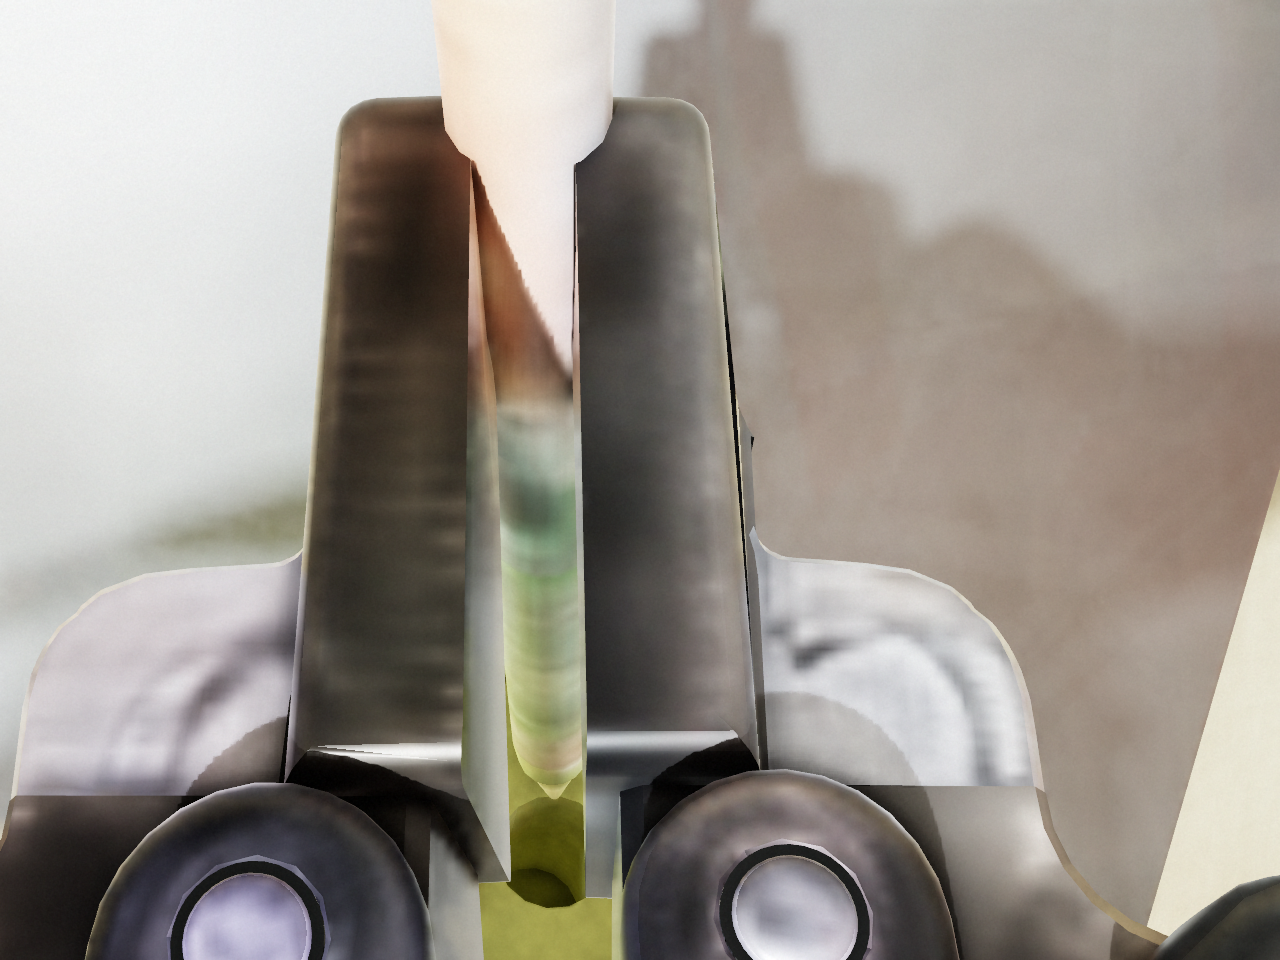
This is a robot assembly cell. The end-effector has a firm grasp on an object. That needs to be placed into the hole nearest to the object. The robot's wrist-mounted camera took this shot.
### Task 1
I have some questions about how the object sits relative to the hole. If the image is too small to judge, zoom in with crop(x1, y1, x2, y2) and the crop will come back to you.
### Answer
crop(410, 650, 720, 960)
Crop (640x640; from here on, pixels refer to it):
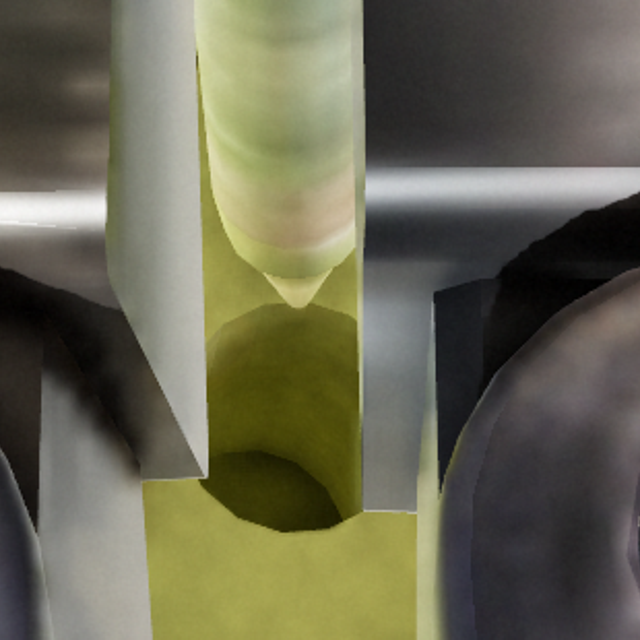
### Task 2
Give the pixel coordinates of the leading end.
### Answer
[298, 296]
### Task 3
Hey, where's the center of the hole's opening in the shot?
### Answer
[295, 414]
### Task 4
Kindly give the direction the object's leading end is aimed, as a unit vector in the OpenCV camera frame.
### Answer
[-0.04, 0.50, 0.86]
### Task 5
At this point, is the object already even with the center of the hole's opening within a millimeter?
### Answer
No
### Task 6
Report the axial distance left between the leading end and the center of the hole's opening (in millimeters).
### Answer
9 mm
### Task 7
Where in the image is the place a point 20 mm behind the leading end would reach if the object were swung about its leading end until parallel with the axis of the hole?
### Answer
[340, 166]
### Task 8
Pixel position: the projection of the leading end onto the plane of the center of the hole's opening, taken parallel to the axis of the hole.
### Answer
[282, 345]
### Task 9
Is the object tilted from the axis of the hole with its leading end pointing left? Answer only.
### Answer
No
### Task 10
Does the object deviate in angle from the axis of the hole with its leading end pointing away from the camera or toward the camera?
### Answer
Away
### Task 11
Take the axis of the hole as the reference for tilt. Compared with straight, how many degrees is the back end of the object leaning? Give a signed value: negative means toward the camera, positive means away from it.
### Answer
-3°
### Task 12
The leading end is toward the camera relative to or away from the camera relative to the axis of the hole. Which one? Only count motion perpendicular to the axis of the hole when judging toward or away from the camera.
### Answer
Away
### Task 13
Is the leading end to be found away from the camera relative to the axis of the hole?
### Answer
Yes
